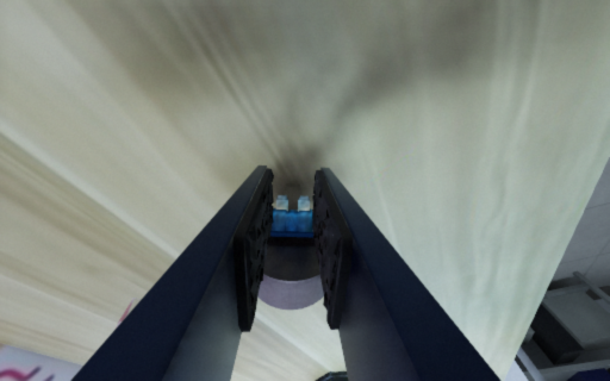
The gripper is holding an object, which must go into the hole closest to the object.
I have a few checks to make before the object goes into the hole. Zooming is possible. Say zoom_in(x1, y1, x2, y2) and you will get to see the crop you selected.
zoom_in(240, 180, 360, 300)
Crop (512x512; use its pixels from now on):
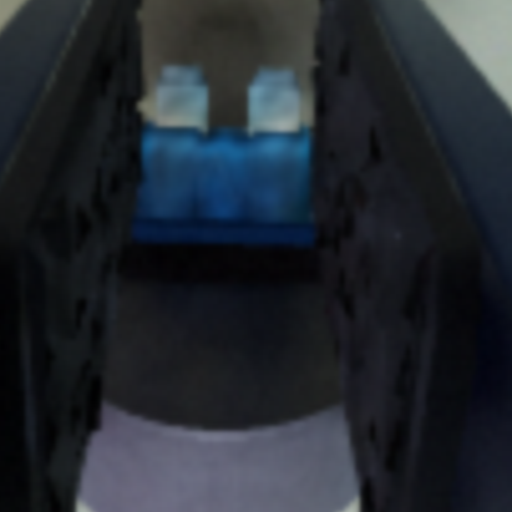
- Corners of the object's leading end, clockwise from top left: (138, 213), (311, 218), (314, 247), (131, 242)
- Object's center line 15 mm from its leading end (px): (228, 102)
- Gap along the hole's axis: 2 mm
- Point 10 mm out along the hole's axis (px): (228, 173)
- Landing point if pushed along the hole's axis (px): (224, 241)

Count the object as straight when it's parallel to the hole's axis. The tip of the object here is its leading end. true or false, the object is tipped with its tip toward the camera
true
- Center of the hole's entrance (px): (226, 240)
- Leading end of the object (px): (224, 230)
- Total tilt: 14 degrees
